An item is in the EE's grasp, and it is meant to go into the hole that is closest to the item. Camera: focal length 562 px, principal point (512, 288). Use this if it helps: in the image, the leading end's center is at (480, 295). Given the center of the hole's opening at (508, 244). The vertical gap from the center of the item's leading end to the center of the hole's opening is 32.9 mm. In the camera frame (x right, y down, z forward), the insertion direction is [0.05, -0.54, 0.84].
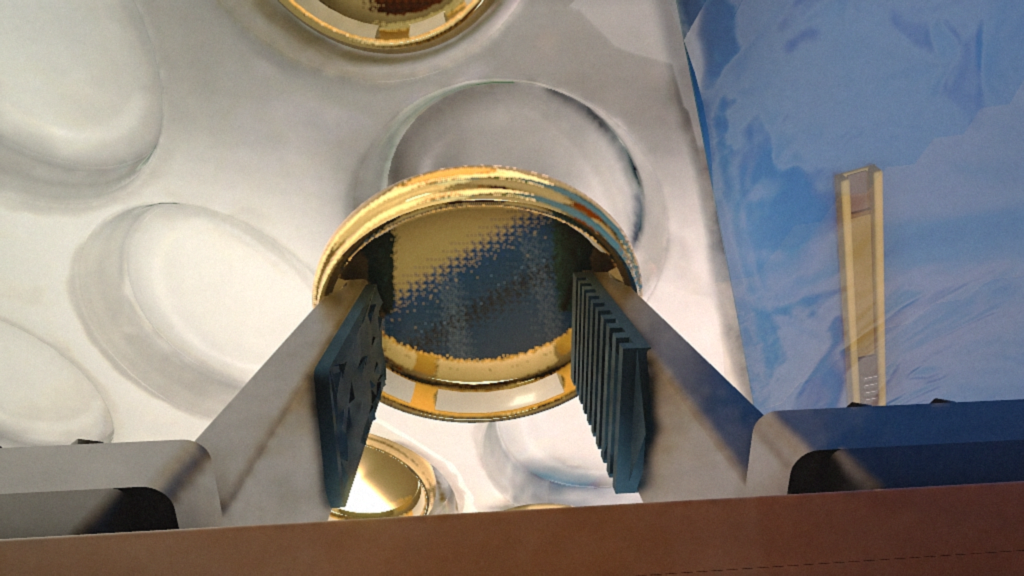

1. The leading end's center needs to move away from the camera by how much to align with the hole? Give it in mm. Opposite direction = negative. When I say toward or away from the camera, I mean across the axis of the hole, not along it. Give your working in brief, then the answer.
Leading end at (480, 295), hole at (508, 244)
Gap along the axis ≈ 32.9 mm
Pushed straight in, it lands at (492, 226)
Its miss has a component of 15.5 px toward the camera
Scale that way ≈ 3.32 px/mm
Offset = 15.5 / 3.32 = 4.7 mm
=> 4.7
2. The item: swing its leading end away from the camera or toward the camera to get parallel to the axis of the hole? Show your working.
If it were straight, the item would be seen about 34° from end-on
It's seen about 43° from end-on
Its back end leans 43 - 34 = 9° away from the camera, so its leading end points toward the camera
=> away
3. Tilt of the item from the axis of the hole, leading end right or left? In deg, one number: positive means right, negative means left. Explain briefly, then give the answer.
Leading end at (480, 295)
10 mm back along its center line: (481, 329)
If it were straight, that would be at (475, 323)
The difference has a component of 7.4 px right
At about 4.96 px/mm, that's 7.4 / 4.96 = 1.5 mm
Its back end leans asin(1.5 / 10) = 9° that way, so its leading end points left
=> -9
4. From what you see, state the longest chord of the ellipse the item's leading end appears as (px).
308
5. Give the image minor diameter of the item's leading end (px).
227
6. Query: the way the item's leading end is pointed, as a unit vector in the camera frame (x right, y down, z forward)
[-0.07, -0.68, 0.73]
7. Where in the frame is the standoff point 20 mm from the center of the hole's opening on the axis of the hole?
(503, 284)
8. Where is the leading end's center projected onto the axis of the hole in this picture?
(499, 316)
